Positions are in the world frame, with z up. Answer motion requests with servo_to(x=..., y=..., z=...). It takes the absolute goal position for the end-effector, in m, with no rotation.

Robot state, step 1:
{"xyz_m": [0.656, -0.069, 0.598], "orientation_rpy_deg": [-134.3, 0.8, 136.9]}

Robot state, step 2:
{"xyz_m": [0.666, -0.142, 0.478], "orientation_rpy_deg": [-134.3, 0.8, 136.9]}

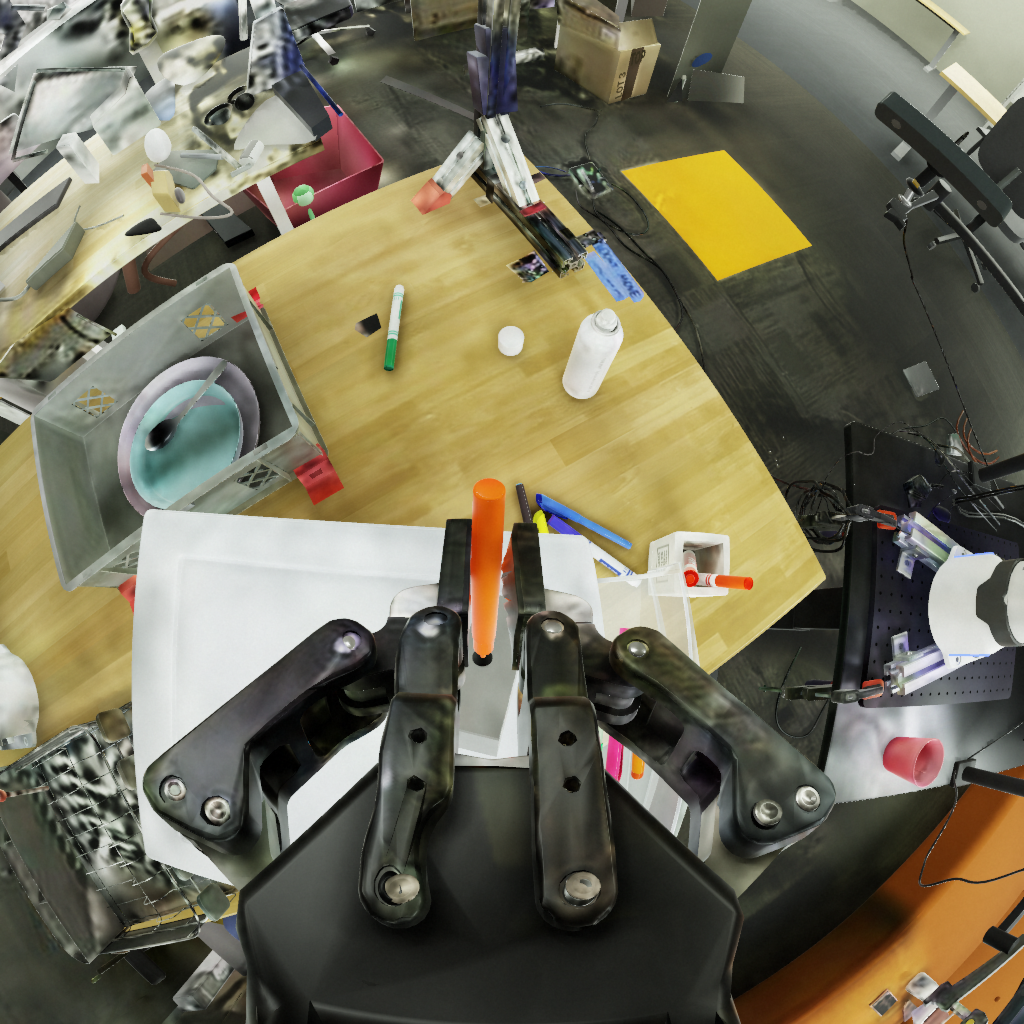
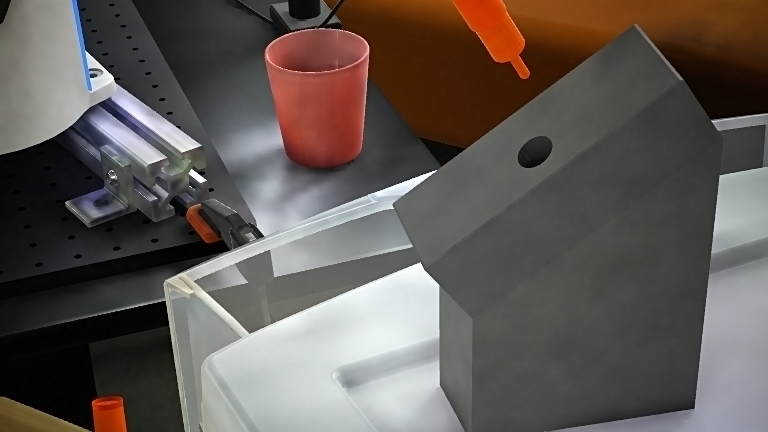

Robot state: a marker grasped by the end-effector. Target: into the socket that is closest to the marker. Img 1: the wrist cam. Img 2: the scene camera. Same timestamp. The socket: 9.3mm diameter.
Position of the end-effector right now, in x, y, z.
[0.666, -0.142, 0.478]

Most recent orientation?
[-134.3, 0.8, 136.9]

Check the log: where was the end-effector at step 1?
[0.656, -0.069, 0.598]

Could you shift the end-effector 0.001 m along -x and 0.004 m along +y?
servo_to(x=0.665, y=-0.138, z=0.478)
